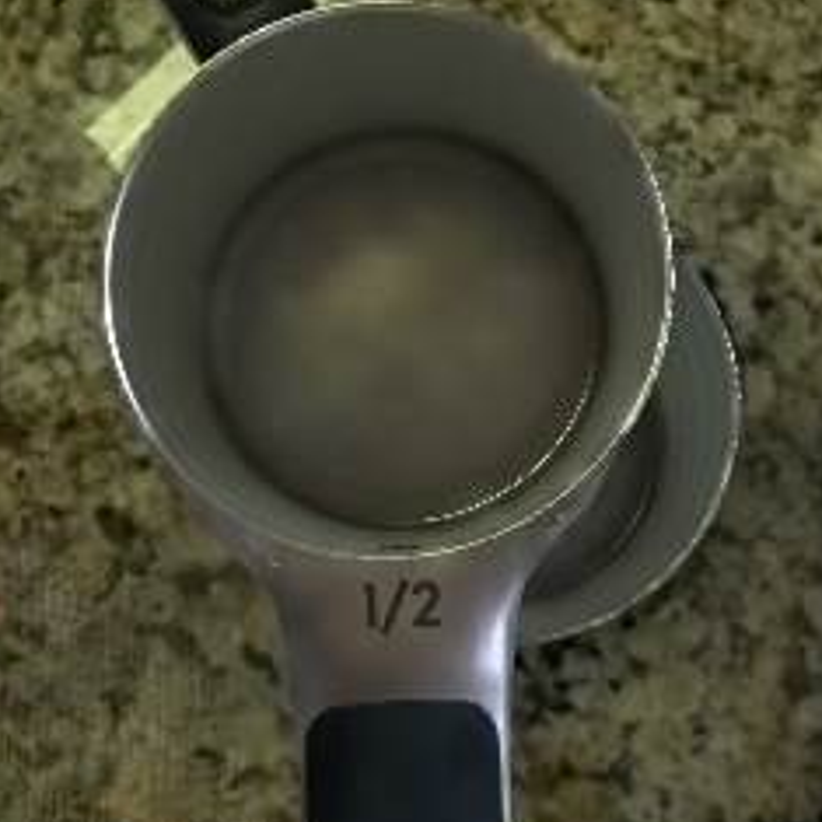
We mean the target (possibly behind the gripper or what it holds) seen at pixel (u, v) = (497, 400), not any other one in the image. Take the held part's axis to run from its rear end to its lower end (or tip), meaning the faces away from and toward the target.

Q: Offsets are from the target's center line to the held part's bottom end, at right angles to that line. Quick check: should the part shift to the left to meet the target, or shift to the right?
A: It should shift to the right.

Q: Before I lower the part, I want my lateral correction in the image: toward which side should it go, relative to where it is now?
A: The right.

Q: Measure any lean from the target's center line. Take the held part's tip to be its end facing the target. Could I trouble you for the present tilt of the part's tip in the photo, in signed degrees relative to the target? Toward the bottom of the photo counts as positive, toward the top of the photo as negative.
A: -3°

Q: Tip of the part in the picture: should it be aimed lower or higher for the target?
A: lower

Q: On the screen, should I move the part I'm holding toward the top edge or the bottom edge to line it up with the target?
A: bottom
